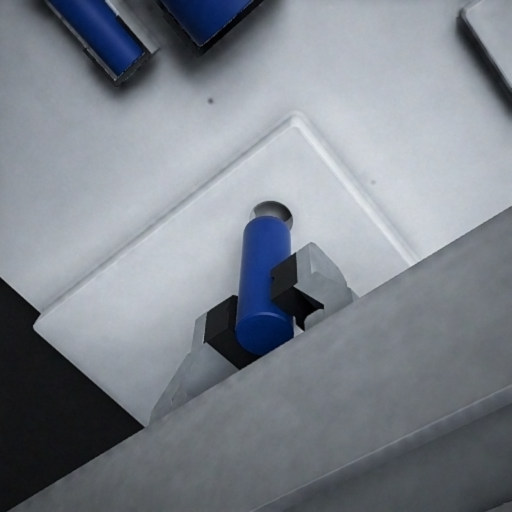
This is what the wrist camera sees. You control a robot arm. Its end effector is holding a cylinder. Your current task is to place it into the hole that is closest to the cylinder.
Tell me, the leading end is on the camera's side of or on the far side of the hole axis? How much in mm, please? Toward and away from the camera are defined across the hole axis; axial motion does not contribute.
7.9 mm to the camera's side

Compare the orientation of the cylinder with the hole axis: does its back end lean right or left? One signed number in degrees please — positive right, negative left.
5

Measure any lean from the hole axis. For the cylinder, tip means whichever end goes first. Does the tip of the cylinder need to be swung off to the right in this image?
Yes.

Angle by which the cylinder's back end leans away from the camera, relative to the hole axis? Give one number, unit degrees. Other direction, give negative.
6

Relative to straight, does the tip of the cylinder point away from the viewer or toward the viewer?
toward

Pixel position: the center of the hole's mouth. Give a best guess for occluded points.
[270, 221]

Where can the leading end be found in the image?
[266, 235]

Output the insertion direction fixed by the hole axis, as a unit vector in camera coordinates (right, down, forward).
[0.10, -0.48, 0.87]

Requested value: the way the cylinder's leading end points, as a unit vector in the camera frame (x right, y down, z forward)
[0.03, -0.59, 0.81]

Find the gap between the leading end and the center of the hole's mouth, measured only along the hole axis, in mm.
27.4

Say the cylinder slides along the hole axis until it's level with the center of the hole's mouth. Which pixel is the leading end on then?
[272, 202]

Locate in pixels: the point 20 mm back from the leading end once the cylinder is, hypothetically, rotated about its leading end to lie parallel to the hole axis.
[261, 263]
